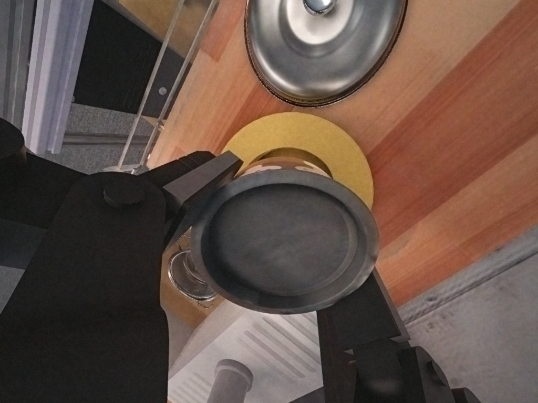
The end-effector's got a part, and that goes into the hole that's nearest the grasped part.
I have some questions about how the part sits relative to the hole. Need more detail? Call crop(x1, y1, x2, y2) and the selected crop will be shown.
crop(200, 90, 400, 290)
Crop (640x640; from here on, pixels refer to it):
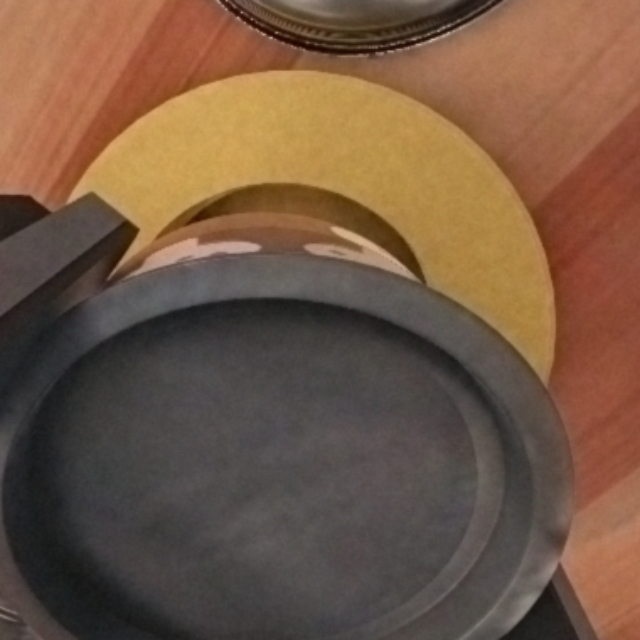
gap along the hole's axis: 25 mm
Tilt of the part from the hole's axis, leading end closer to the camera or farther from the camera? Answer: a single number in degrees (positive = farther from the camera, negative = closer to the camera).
-6
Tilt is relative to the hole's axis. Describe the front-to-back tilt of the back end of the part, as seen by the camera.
Leaning away from the camera
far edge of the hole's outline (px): [221, 482]
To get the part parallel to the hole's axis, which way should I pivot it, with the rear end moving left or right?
left
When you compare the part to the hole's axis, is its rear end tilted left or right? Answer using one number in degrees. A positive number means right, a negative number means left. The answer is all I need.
12
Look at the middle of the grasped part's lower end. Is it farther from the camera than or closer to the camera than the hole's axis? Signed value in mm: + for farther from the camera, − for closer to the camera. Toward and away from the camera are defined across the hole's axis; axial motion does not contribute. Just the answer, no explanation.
1
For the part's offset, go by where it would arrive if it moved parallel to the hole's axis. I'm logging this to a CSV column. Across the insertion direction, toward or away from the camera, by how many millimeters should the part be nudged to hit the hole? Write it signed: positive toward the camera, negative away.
1
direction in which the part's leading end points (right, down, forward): [0.05, -0.45, 0.89]
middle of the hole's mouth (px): [273, 352]
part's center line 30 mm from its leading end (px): [262, 538]
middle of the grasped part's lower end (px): [258, 401]
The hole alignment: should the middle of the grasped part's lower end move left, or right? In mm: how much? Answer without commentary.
left, 1 mm
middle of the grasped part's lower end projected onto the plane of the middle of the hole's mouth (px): [275, 356]
